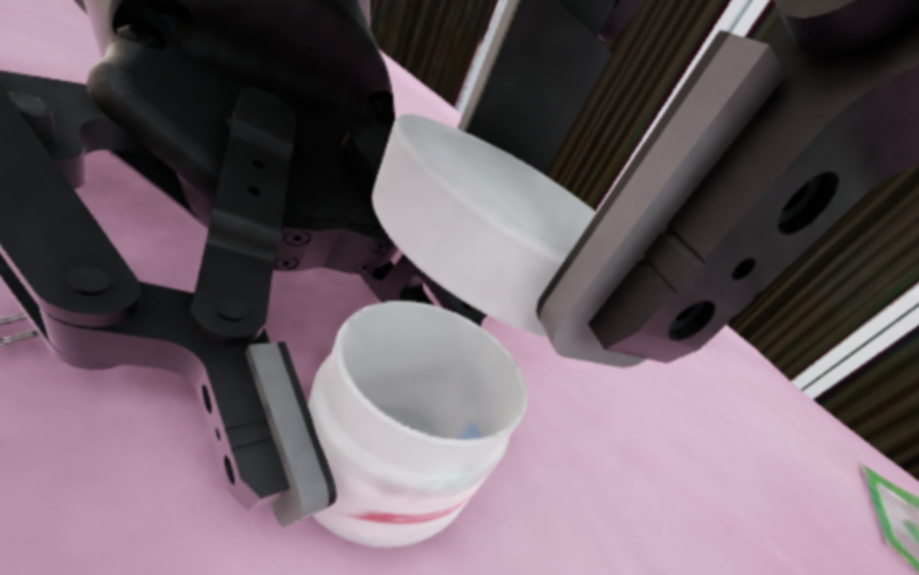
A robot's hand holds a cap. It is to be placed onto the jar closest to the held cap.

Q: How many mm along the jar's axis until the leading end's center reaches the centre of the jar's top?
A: 29 mm
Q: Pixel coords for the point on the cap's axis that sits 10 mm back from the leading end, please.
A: (534, 213)
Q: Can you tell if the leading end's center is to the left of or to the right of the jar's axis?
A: right
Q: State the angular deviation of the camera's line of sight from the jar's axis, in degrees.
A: 50°
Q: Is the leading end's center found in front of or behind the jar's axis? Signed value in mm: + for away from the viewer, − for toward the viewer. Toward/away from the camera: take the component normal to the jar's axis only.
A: 5
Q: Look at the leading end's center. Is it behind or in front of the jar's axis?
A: behind
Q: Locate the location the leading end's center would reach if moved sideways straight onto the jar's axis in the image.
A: (497, 259)
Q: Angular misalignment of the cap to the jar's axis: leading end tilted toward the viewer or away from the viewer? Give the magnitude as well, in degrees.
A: toward, 1°
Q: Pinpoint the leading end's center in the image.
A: (510, 256)
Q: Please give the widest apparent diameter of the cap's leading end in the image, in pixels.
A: 279 px
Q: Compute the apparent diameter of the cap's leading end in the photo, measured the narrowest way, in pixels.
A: 101 px
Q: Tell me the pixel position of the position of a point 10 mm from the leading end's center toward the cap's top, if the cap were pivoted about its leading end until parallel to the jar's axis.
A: (533, 213)
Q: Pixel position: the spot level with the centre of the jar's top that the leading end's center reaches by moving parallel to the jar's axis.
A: (458, 354)
